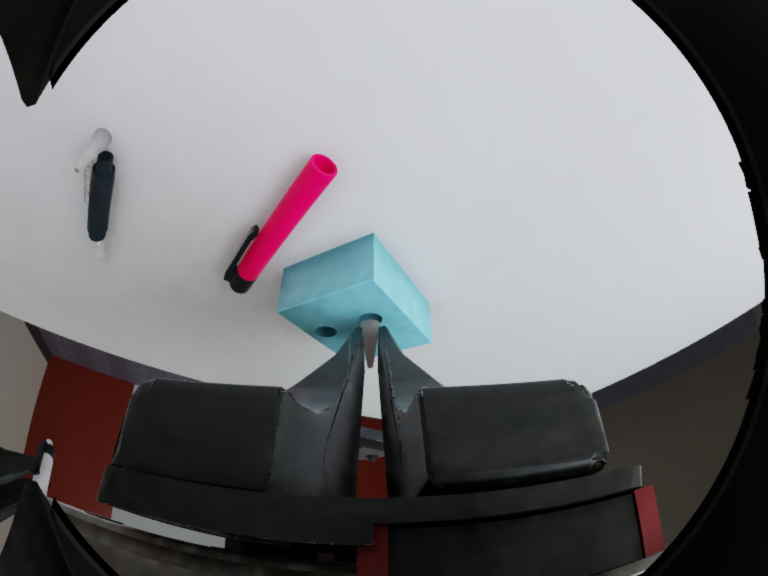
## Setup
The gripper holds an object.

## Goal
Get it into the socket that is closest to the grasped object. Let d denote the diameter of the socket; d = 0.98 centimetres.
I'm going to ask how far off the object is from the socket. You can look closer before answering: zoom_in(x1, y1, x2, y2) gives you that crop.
zoom_in(330, 300, 430, 400)
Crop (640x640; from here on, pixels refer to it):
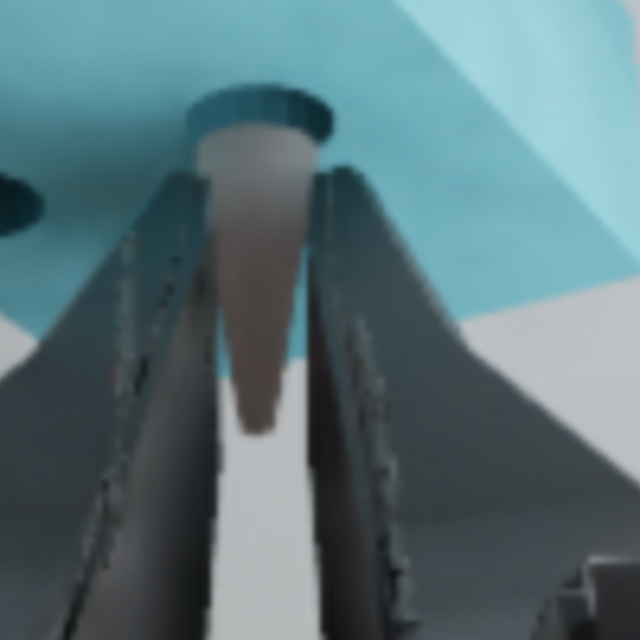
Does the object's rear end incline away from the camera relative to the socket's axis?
Yes
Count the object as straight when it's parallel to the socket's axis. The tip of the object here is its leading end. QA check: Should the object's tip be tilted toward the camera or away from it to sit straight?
The tip should be tilted 6° away from the camera.
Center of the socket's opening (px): (259,124)
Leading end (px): (257,149)
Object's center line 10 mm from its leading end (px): (257,294)
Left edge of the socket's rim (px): (182,124)
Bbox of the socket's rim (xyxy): [183, 84, 335, 161]
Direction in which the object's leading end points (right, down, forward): [-0.02, -0.87, 0.49]
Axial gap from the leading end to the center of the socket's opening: 1.9 mm
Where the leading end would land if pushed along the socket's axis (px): (257,124)
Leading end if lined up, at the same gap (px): (259,148)
